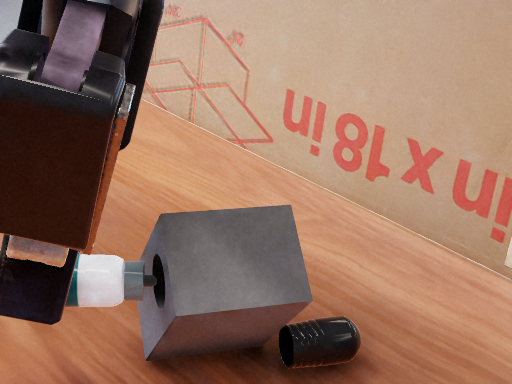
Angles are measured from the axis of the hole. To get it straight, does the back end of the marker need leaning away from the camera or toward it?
Toward the camera
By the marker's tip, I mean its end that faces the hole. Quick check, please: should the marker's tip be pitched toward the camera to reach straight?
No
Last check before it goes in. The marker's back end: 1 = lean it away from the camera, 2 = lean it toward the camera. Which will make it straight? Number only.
2
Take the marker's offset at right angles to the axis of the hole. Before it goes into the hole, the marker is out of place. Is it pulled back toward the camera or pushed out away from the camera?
Pulled back
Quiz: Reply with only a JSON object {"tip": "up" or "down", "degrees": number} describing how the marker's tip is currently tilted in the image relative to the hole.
{"tip": "down", "degrees": 6}
